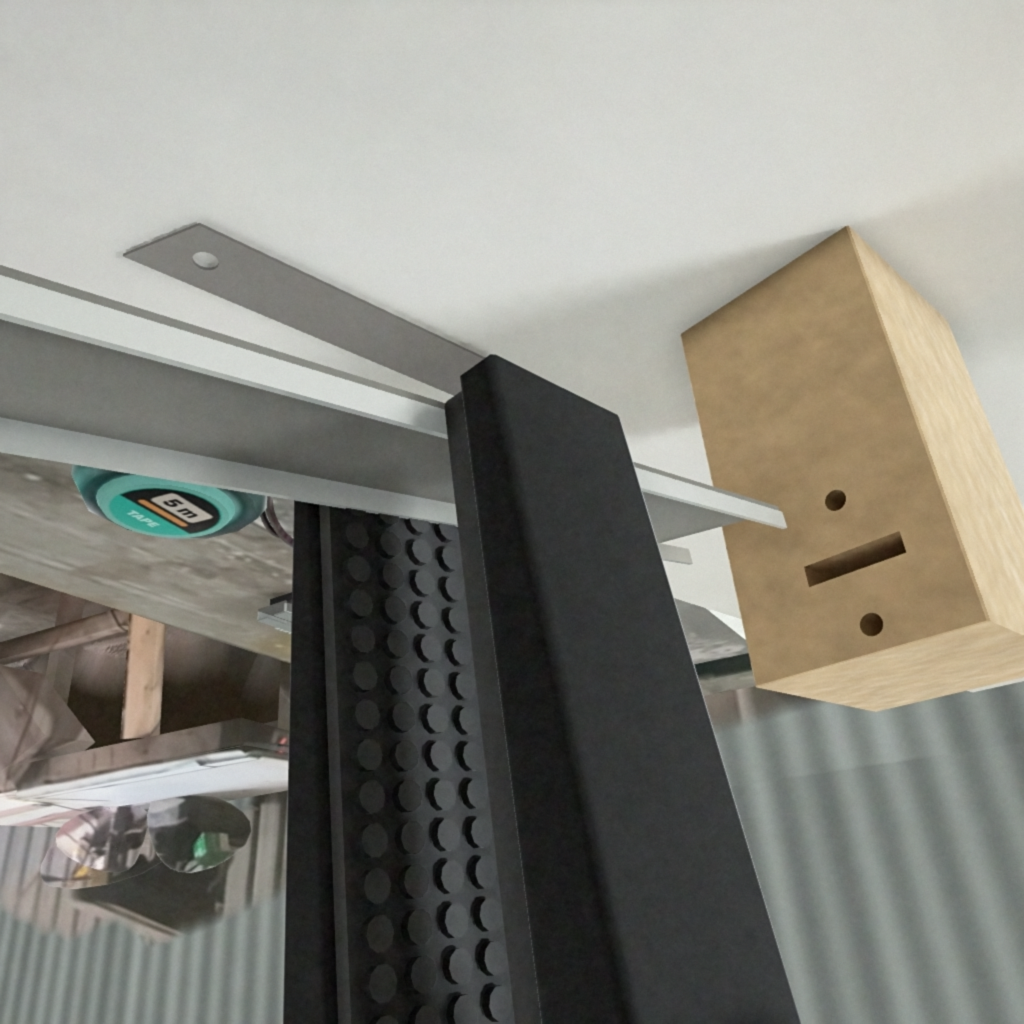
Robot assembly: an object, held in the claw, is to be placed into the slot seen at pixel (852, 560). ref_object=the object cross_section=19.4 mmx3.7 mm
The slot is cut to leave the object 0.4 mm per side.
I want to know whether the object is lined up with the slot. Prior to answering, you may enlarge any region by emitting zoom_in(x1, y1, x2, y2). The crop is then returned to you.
zoom_in(624, 360, 1024, 760)
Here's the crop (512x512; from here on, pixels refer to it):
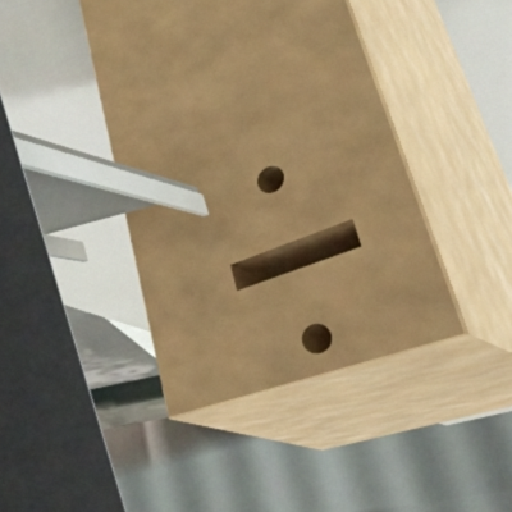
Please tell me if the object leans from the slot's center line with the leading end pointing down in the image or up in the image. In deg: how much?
up, 4 degrees
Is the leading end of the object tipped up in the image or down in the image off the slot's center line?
up
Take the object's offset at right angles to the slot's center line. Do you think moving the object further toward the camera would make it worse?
No
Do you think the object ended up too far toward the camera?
No
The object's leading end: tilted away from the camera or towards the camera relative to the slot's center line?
away
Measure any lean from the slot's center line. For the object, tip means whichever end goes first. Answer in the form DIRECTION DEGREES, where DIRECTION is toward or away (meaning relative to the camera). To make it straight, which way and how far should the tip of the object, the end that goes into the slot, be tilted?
toward 9
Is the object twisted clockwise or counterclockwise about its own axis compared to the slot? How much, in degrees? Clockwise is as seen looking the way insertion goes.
0 degrees
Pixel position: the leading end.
(140, 226)
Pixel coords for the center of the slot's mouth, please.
(292, 256)
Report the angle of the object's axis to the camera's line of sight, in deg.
28 degrees
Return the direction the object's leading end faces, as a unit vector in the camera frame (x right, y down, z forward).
[0.68, 0.13, 0.72]
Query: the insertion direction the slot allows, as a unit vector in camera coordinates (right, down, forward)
[0.74, 0.25, 0.62]
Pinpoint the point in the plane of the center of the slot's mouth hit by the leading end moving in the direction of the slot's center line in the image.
(257, 273)
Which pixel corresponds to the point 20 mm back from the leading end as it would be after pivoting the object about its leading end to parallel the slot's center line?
(48, 190)
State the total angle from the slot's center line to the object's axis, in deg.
10 degrees
